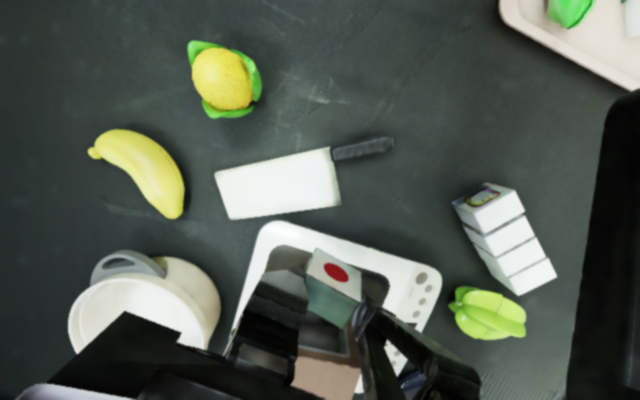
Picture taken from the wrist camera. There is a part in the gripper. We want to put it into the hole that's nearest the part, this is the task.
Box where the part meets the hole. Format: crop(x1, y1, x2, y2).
crop(220, 210, 410, 400)
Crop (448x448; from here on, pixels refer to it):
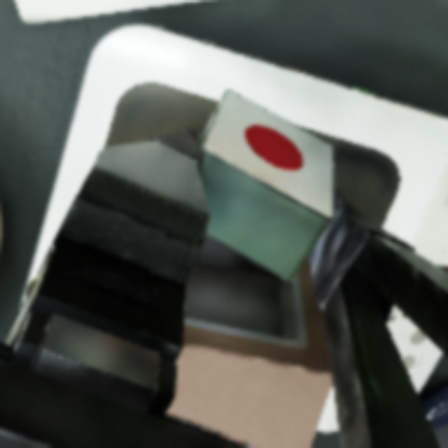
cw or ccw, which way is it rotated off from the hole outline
cw
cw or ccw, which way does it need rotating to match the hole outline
ccw
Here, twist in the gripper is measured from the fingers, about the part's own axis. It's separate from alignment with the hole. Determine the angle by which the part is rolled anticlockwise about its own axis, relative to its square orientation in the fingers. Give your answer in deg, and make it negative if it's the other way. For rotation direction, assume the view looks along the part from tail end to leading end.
-9
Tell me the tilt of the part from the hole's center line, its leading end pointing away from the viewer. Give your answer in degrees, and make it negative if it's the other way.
+1
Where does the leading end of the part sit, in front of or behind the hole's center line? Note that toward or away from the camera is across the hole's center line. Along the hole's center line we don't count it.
in front
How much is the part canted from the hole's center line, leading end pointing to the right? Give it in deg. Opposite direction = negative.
-13
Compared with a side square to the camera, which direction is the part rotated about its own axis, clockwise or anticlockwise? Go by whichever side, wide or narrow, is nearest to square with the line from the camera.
anticlockwise
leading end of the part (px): x=239, y=205
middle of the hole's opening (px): x=234, y=277
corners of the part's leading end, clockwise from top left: x=196, y=142, x=300, y=199, x=292, y=286, x=163, y=214
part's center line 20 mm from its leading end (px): x=271, y=151
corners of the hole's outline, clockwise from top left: x=180, y=224, x=288, y=247, x=299, y=341, x=167, y=313
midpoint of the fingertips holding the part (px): x=253, y=170
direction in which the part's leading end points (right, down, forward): [-0.44, 0.86, 0.26]
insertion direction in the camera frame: [-0.24, 0.94, 0.23]
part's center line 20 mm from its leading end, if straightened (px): x=256, y=144
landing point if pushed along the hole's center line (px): x=214, y=293
